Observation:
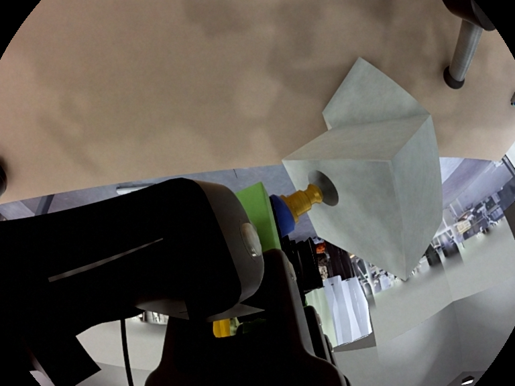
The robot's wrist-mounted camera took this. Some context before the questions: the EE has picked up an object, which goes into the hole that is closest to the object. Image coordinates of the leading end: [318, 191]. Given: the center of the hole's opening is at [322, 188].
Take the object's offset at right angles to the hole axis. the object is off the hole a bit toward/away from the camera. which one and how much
toward, 2.1 mm

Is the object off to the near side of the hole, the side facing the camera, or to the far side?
near

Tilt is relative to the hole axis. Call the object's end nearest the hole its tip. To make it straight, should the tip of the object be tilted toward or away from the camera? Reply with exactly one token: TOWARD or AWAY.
AWAY

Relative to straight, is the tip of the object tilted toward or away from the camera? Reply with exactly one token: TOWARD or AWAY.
TOWARD

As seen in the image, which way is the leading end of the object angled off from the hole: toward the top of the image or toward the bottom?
bottom

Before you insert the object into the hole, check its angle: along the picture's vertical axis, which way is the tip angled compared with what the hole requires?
Down
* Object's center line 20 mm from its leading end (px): [280, 214]
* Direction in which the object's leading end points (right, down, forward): [0.87, -0.48, 0.11]
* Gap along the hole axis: 4.0 mm
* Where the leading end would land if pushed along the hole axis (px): [324, 186]
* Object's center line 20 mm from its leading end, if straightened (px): [283, 217]
